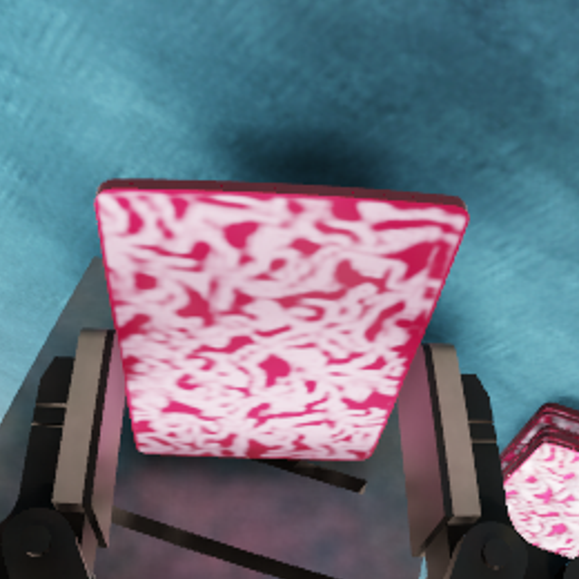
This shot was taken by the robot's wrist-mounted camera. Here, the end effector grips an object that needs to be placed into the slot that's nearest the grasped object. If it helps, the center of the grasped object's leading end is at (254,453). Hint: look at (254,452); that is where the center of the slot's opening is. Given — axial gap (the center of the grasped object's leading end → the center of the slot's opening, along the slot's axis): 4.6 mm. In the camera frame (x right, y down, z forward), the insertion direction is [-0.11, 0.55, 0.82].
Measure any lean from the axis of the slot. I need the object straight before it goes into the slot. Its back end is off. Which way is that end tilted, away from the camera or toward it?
Toward the camera.
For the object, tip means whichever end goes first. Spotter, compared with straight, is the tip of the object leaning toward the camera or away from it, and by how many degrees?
Away from the camera, 2°
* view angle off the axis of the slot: 28°
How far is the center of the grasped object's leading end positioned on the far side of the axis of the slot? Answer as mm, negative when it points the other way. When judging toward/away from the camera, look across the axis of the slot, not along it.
-2.8
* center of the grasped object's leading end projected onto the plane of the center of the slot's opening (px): (251,462)
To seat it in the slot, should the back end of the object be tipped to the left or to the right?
right
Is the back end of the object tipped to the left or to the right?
left
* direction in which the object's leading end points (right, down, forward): [-0.03, 0.54, 0.84]
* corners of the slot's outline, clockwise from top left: (147,410), (366,480), (363,494), (141,423)
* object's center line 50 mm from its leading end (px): (269,337)
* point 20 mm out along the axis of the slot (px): (265,413)
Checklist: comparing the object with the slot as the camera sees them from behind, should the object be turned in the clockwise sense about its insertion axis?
Yes
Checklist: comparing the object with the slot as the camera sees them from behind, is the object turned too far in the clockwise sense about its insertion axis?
No
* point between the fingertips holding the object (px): (266,369)
